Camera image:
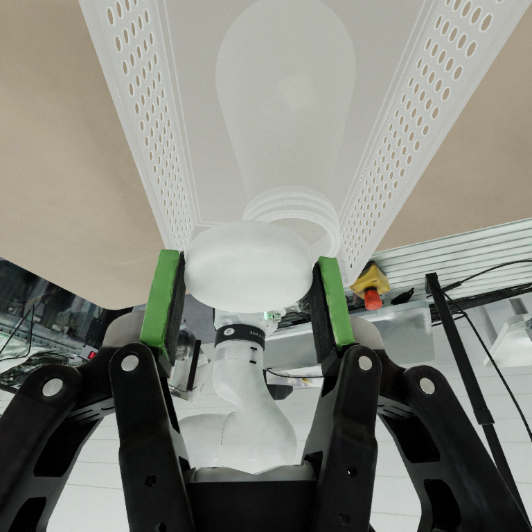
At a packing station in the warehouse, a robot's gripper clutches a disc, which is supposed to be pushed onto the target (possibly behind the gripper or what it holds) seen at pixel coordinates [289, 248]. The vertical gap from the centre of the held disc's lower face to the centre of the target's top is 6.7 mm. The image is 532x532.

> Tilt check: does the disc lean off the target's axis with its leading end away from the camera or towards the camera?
towards

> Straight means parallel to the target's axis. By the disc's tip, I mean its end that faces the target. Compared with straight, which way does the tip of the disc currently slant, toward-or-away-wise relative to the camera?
Toward the camera
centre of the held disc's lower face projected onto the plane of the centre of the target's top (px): [250, 247]
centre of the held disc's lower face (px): [249, 259]
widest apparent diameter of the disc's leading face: 123 px
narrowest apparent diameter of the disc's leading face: 69 px
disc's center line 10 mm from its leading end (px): [249, 279]

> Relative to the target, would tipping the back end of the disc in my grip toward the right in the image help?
No

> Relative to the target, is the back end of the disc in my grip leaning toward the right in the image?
Yes
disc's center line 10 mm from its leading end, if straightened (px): [248, 279]
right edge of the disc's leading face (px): [309, 258]
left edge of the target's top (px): [238, 247]
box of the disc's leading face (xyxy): [186, 218, 310, 288]
